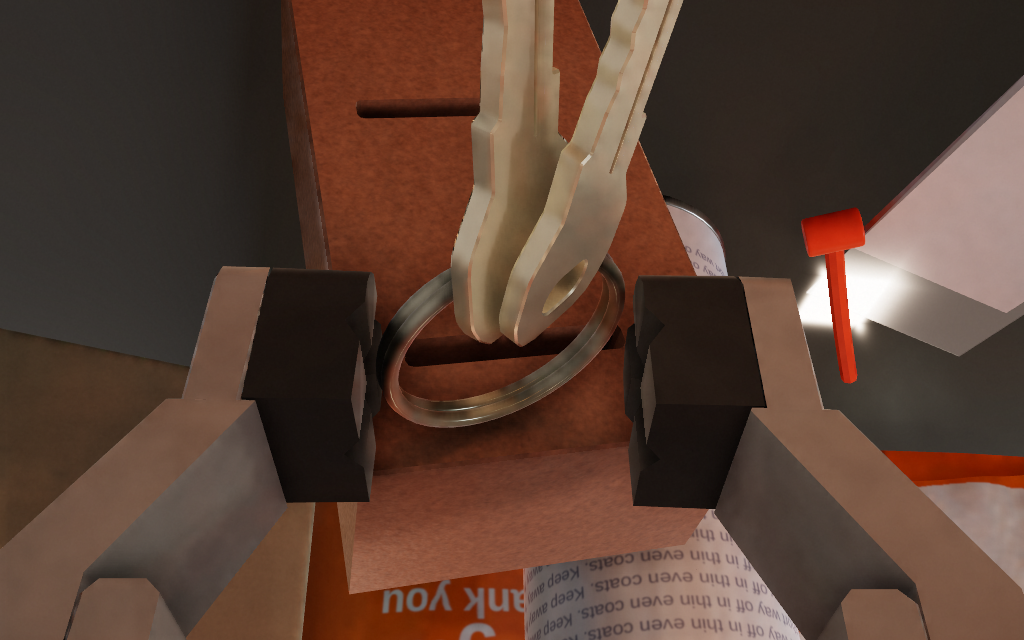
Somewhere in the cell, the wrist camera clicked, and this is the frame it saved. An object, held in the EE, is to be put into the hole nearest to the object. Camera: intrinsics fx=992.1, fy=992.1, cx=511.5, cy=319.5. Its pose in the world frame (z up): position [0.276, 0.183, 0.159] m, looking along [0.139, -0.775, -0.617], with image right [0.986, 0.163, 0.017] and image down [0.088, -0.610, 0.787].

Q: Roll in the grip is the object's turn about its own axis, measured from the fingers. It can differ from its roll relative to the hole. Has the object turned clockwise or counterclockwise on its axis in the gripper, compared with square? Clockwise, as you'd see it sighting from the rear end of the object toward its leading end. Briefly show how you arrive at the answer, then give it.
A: Across its leading end, its midline runs from (445, 426) to (545, 391)
Square in the fingers, that would run from (441, 406) to (551, 410)
So it's rolled about 25° counterclockwise
Final answer: counterclockwise

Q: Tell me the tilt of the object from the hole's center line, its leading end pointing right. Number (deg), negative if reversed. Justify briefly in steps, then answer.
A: Leading end at (496, 408)
50 mm back along its center line: (532, 26)
If it were straight, that would be at (601, 34)
The difference has a component of 68.0 px left
At about 13.85 px/mm, that's 68.0 / 13.85 = 4.9 mm
Its rear end leans asin(4.9 / 50) = 6° that way, so its leading end points right
Final answer: 6

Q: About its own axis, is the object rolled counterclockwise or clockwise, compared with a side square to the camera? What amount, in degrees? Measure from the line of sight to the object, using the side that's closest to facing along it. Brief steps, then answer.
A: Across its leading end, its midline runs from (445, 426) to (545, 391)
Square to the camera, that would run from (442, 403) to (551, 413)
So it's rolled about 29° counterclockwise
Final answer: counterclockwise, 29°

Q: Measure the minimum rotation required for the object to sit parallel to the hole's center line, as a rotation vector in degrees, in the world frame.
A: [0, 0, -6]

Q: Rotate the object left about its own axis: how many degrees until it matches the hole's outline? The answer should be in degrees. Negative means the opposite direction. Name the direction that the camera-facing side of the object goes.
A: 12

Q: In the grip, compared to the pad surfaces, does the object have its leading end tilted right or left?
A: left

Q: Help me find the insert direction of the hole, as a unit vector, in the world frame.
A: [0.00, -1.00, 0.00]

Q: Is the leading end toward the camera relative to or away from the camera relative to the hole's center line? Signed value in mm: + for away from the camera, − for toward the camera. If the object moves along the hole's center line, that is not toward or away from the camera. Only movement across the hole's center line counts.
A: -11.1

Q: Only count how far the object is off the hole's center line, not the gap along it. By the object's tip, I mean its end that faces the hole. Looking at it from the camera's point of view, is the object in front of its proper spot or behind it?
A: front

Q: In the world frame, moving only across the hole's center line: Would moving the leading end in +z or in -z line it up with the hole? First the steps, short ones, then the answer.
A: Move right ≈ 0.2 mm, along [0.97, 0.00, 0.24]
Move away from the camera ≈ 11.1 mm, along [0.24, 0.00, -0.97]
z: 0.2 × 0.24 + 11.1 × -0.97 = -10.7 mm
Final answer: -z

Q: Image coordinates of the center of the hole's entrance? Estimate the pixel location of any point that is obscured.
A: (516, 344)

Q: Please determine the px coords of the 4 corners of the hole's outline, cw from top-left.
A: (401, 339), (618, 322), (627, 347), (406, 367)

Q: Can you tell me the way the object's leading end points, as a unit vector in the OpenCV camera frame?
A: [-0.06, 0.62, 0.78]

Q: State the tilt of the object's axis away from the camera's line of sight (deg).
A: 33°

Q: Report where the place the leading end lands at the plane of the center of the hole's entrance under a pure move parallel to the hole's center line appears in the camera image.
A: (494, 417)
